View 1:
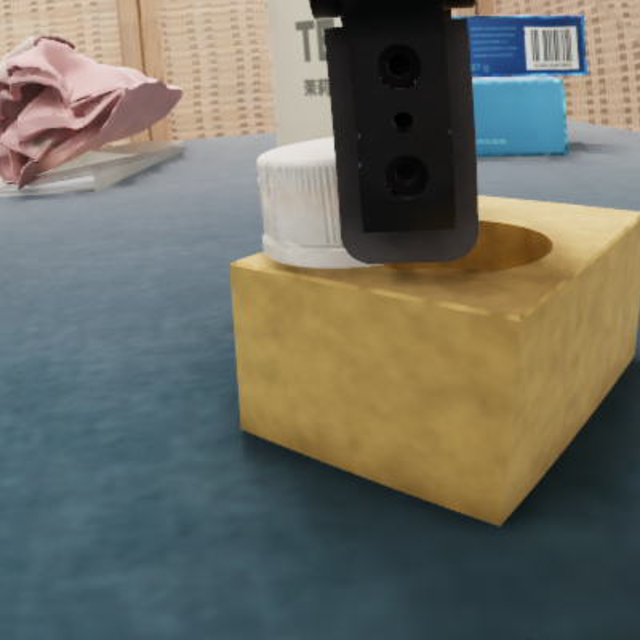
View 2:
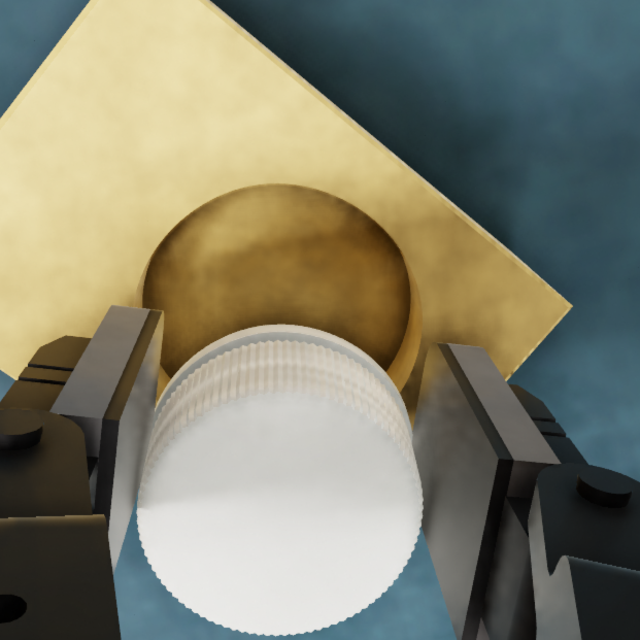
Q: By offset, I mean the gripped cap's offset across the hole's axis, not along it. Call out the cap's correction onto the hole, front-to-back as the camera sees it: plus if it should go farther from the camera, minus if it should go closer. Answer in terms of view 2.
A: -17.5 mm
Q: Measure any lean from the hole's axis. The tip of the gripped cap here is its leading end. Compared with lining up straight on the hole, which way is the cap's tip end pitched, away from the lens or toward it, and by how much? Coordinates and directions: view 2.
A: Toward the lens, 3.7°
